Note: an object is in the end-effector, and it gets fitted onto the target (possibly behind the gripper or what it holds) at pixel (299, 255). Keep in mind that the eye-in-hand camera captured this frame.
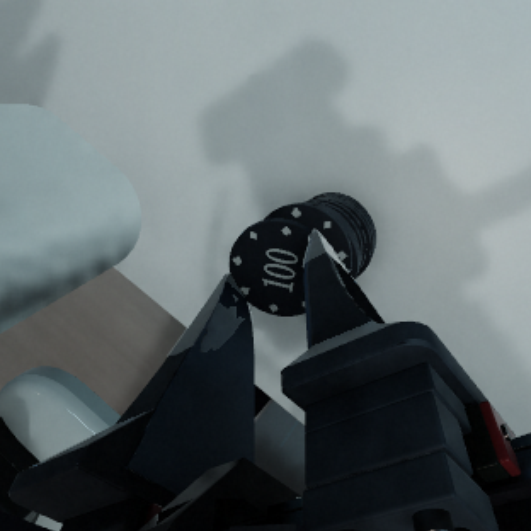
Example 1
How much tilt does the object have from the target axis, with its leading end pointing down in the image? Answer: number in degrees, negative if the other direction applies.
-9.8
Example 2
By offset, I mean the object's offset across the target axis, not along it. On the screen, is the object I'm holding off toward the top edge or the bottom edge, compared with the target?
bottom
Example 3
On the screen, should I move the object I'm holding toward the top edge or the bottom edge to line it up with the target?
top
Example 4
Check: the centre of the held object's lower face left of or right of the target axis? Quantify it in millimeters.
5 mm left
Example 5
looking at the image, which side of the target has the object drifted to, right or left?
left
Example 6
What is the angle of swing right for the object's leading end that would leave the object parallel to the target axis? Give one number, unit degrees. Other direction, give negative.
7.2
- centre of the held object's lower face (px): (281, 266)
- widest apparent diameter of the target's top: 104 px
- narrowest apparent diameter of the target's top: 94 px
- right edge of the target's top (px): (351, 260)
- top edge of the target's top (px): (300, 204)
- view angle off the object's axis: 31.2°
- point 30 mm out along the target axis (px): (270, 283)
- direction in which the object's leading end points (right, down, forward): [0.19, -0.31, 0.93]
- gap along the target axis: 5 mm
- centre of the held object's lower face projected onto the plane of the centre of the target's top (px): (286, 262)
